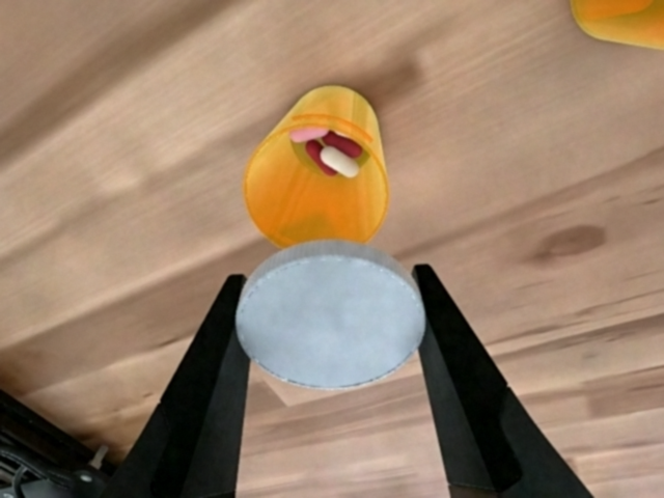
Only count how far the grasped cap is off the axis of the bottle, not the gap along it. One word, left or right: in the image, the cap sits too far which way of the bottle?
right
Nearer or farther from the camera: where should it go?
nearer
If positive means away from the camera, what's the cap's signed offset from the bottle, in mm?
+19 mm
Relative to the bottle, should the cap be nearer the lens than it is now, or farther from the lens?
Nearer
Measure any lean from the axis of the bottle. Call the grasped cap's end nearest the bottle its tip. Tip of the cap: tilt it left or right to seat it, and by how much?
Right by 5°
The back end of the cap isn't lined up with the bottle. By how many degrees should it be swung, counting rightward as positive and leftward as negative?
-5°
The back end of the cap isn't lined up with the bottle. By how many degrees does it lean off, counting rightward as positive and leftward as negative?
+5°
